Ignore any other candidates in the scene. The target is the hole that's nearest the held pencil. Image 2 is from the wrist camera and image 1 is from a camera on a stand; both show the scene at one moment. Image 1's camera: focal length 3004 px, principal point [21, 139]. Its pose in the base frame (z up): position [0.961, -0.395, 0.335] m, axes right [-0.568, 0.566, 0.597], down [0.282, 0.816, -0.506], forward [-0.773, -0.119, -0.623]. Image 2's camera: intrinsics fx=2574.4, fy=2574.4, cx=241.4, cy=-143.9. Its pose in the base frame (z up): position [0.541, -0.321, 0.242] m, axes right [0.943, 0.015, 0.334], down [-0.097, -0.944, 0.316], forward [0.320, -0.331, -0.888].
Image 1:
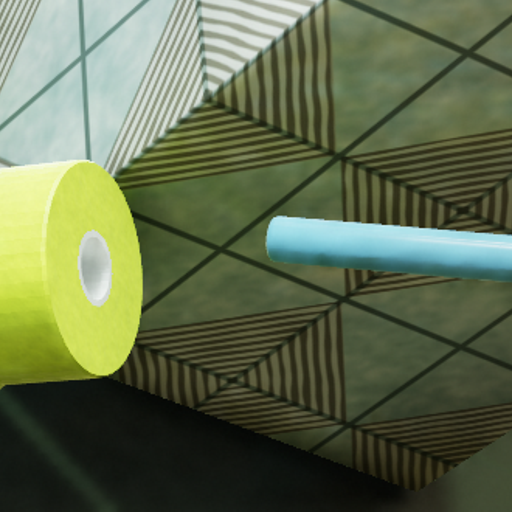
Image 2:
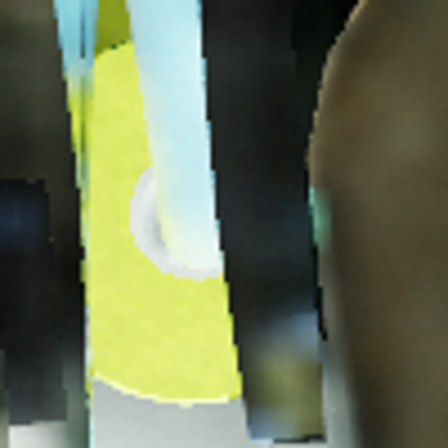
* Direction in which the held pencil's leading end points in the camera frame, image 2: [0.00, 0.34, 0.94]
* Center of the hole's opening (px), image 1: [95, 268]
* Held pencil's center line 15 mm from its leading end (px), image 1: [369, 247]
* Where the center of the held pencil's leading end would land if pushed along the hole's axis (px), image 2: [168, 233]
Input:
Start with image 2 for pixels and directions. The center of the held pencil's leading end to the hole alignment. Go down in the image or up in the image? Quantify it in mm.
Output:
1.7 mm up
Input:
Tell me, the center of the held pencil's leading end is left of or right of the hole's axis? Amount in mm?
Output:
2.4 mm left
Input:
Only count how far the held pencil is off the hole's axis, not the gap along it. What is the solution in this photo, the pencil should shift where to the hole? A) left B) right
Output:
B
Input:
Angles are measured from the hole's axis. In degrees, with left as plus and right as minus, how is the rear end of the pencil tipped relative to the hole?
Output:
+8°
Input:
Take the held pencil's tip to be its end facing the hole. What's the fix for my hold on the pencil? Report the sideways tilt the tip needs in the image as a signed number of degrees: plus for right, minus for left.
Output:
-8°
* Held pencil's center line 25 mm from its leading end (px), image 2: [200, 155]
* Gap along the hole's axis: 28.1 mm
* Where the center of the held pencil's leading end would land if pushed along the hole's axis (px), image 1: [100, 254]
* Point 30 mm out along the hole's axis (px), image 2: [239, 206]
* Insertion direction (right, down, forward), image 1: [-0.88, 0.10, 0.46]
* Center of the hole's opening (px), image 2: [194, 213]
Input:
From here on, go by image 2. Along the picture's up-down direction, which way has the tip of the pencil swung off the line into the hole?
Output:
Downward
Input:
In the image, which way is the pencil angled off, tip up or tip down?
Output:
Tip down
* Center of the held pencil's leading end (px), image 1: [269, 238]
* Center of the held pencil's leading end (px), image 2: [205, 229]
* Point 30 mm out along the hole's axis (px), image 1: [277, 251]
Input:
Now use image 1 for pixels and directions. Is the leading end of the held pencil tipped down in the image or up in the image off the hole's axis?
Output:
Up
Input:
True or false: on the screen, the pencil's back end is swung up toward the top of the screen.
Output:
False
